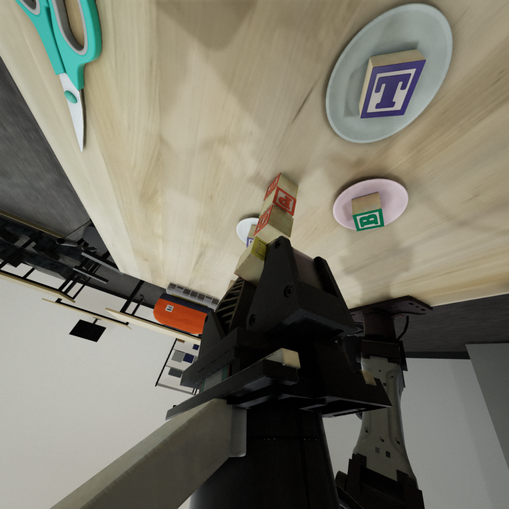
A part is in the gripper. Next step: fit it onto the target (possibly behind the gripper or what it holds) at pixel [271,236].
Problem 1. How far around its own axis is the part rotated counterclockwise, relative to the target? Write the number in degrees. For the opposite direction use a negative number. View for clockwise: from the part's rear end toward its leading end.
2
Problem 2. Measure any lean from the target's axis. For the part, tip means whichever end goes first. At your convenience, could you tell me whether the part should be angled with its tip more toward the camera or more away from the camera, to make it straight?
Toward
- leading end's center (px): (259, 253)
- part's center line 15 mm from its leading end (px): (257, 262)
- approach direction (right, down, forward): [0.25, -0.80, 0.54]
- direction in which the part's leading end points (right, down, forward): [0.16, -0.56, 0.81]
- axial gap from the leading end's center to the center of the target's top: 25 mm
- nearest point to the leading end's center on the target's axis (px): (266, 255)
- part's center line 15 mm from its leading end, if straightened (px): (256, 266)
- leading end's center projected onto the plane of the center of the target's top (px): (265, 235)
